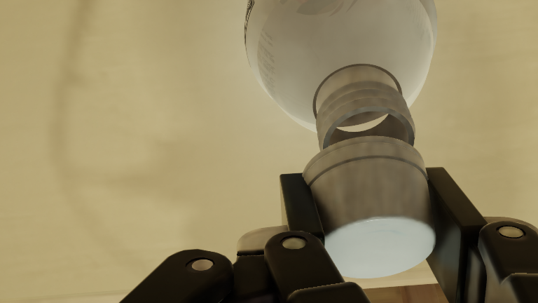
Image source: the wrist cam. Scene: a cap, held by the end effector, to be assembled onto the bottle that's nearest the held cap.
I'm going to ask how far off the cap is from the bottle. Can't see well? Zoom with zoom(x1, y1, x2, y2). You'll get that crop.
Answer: zoom(290, 50, 500, 260)
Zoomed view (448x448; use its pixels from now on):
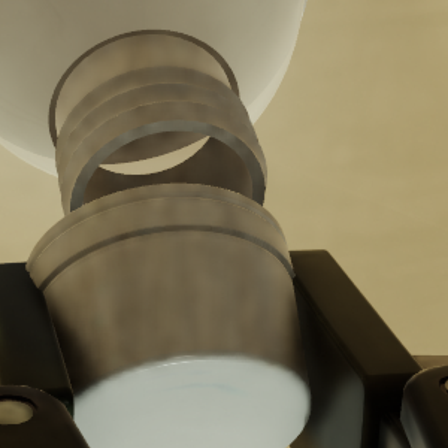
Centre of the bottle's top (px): (167, 201)
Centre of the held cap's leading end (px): (154, 267)
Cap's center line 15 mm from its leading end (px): (172, 368)
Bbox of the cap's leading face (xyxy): [24, 181, 286, 340]
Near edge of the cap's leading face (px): (131, 186)
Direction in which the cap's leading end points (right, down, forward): [-0.05, -0.77, 0.63]
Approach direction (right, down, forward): [-0.03, -0.60, 0.80]
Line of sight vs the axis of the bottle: 38°
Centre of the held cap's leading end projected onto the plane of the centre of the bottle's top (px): (145, 229)
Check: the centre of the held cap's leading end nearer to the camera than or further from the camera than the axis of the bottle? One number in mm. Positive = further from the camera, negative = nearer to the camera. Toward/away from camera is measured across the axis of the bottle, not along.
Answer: 4
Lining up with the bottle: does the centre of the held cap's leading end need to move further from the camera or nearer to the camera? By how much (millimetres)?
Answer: Nearer, 4 mm
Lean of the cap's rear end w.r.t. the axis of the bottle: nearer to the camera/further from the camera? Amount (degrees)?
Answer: Further, 13°
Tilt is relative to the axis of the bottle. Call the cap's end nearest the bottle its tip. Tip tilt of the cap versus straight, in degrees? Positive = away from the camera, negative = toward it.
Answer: -13°
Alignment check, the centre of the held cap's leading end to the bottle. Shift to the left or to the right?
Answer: Right
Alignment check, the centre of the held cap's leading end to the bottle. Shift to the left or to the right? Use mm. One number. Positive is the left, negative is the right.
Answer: -4
